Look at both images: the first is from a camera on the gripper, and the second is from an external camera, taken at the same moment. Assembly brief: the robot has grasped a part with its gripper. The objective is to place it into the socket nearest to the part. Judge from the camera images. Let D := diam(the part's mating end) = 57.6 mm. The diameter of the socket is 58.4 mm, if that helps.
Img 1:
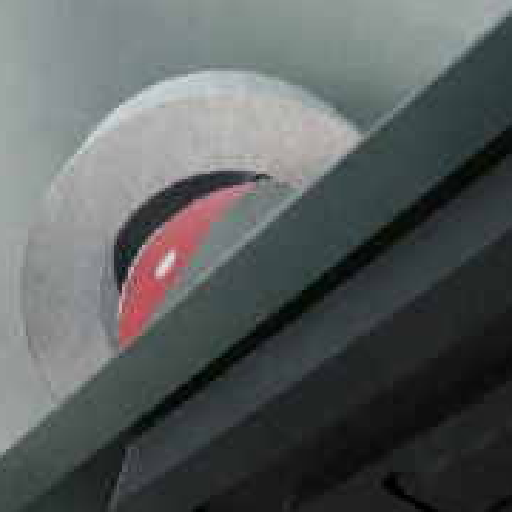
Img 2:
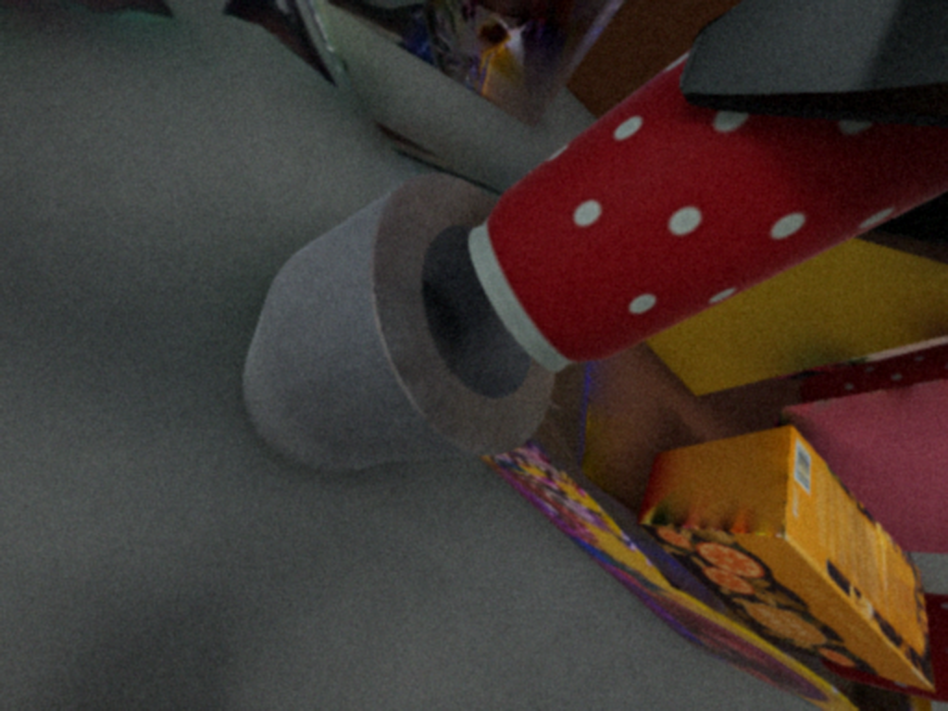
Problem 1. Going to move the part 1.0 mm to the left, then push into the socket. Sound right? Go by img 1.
Not yet. Swing the part's back end 17° to the left and 6° away from the viewer, pivoting on its leading end. Then make that move, and guide it straight in.
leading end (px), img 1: (239, 320)
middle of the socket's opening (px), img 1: (232, 302)
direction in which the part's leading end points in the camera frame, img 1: [-0.49, 0.04, 0.87]
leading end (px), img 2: (520, 298)
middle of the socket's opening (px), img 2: (485, 310)
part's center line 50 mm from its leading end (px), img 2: (676, 201)
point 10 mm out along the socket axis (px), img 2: (510, 303)
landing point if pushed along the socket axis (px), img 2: (486, 309)
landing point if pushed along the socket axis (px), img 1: (237, 302)
